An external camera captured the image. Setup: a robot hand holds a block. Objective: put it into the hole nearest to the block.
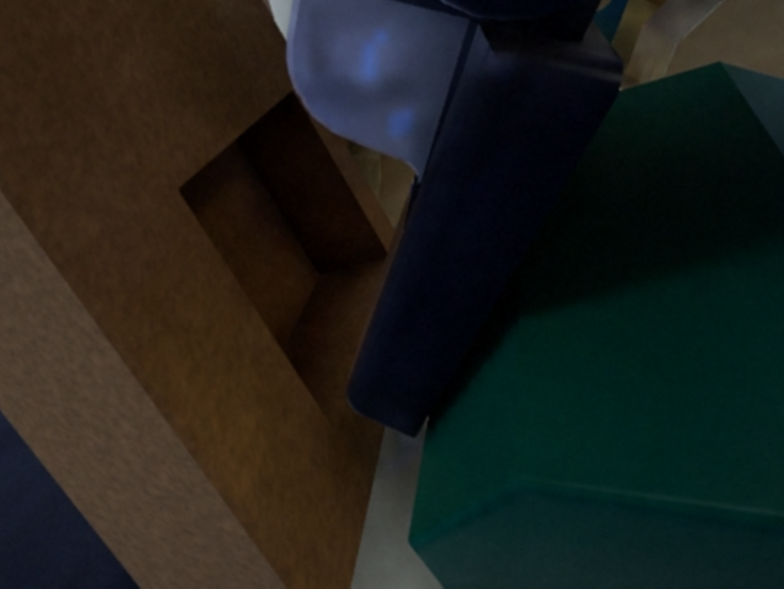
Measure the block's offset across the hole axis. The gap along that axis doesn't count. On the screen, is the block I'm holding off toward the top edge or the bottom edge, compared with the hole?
bottom
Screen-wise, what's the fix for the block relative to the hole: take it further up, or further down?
Take it further up on the screen.
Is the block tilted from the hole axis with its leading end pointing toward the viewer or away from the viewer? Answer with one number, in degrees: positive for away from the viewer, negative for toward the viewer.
3
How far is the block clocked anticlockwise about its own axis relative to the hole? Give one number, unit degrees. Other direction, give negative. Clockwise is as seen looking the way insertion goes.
8
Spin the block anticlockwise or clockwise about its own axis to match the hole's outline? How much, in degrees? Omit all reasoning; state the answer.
clockwise, 8 degrees
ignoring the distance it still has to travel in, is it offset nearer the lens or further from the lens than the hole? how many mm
nearer the lens, 8.9 mm
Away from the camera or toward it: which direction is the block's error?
Toward the camera.
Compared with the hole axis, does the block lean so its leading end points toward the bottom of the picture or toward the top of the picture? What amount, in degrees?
up, 6 degrees
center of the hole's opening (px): [310, 232]
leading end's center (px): [472, 381]
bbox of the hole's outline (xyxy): [177, 89, 390, 434]
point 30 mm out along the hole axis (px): [510, 167]
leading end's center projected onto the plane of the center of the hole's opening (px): [317, 394]
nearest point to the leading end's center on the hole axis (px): [432, 192]
